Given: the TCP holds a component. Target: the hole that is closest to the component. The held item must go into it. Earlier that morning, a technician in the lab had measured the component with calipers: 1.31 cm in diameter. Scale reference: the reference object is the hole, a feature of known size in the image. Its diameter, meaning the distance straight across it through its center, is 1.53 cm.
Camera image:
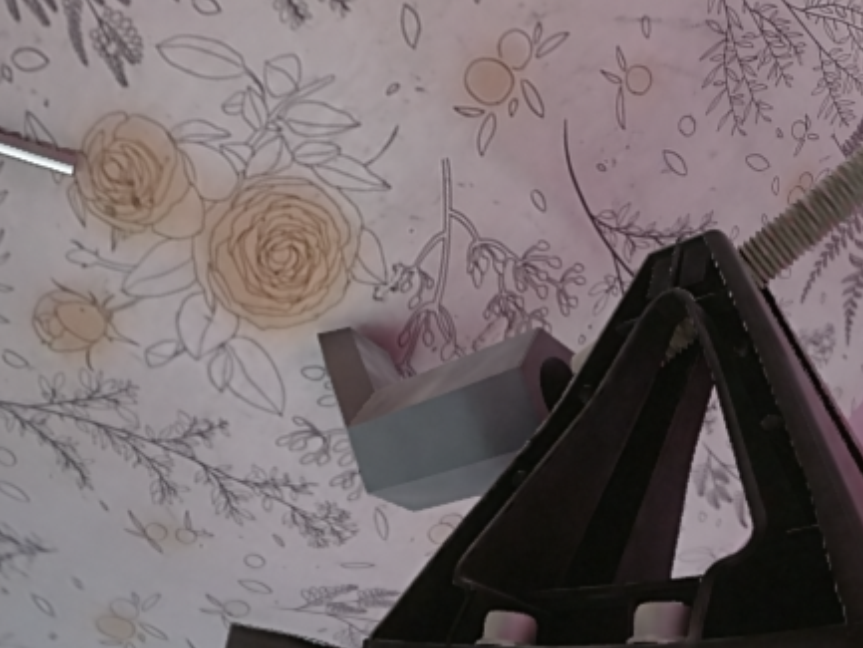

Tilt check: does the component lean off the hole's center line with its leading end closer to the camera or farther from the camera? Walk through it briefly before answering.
If it were straight, the component would be seen about 64° from end-on
It's seen about 73° from end-on
Its rear end leans 73 - 64 = 9° farther from the camera, so its leading end points closer to the camera
So: closer
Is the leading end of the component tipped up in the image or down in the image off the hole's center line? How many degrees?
down, 17°
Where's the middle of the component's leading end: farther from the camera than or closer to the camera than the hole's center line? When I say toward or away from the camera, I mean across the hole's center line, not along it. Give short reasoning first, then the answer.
Leading end at [594, 389], hole at [563, 395]
Gap along the axis ≈ 10.7 mm
Pushed straight in, it lands at [543, 406]
Its miss has a component of 23.5 px closer to the camera
Scale that way ≈ 2.7 px/mm
Offset = 23.5 / 2.7 = 8.7 mm
So: closer
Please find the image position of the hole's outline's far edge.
[581, 389]
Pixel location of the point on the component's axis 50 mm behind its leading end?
[830, 203]
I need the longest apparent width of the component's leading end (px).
78 px
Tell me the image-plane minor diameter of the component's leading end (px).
22 px
